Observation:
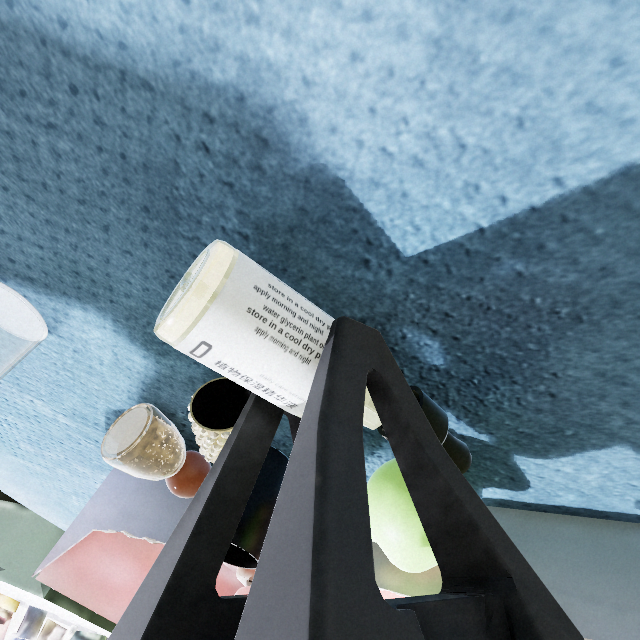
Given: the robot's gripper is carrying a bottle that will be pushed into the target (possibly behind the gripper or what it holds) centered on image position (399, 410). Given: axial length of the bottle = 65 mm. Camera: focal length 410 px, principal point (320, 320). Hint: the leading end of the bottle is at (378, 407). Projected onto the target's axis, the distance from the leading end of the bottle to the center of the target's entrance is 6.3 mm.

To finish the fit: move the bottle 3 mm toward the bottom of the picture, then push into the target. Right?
Not yet. That move goes the wrong way. Tilt the bottle's back end 6 degrees toward the top of the picture and 6 degrees away from the viewer, pivoting on its leading end. Move the bottle 3 mm toward the top of the picture. Then push it straight in.

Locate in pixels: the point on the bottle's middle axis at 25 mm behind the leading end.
(313, 366)

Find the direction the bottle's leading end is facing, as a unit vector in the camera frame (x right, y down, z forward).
[0.75, 0.53, 0.39]

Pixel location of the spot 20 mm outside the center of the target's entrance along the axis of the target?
(352, 370)

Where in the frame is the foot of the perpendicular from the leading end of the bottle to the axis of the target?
(385, 398)

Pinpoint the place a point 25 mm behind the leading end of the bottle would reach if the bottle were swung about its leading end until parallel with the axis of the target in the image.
(317, 356)

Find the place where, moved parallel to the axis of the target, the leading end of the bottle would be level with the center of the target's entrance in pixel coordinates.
(392, 419)
